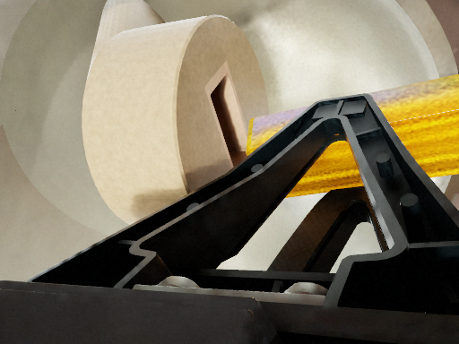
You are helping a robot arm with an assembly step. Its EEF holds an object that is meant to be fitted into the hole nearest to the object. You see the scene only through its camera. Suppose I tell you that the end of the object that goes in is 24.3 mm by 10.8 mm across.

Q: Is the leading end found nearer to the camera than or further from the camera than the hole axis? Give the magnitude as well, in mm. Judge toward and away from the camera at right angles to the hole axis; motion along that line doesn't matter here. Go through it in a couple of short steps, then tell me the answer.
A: Leading end at (258, 160), hole at (232, 125)
Gap along the axis ≈ 7.5 mm
Pushed straight in, it lands at (234, 160)
Its miss has a component of 0.5 px further from the camera
Scale that way ≈ 1.51 px/mm
Offset = 0.5 / 1.51 = 0.3 mm
=> 0.3 mm further
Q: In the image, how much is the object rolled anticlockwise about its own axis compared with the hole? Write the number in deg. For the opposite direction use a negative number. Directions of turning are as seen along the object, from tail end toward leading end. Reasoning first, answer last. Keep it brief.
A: Across its leading end, its midline runs from (257, 175) to (260, 145)
Matched to the hole, that would run from (255, 171) to (261, 149)
So it's rolled about 17° anticlockwise
=> 17
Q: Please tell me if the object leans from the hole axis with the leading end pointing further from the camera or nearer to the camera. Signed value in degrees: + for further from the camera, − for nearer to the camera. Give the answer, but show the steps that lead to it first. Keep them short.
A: If it were straight, the object would be seen about 68° from end-on
It's seen about 73° from end-on
Its tail end leans 73 - 68 = 5° further from the camera, so its leading end points nearer to the camera
=> -5
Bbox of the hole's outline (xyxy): [209, 72, 251, 177]
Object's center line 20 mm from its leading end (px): (330, 149)
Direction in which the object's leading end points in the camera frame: [-0.93, 0.13, 0.35]
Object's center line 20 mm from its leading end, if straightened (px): (330, 158)
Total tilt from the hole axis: 9 degrees
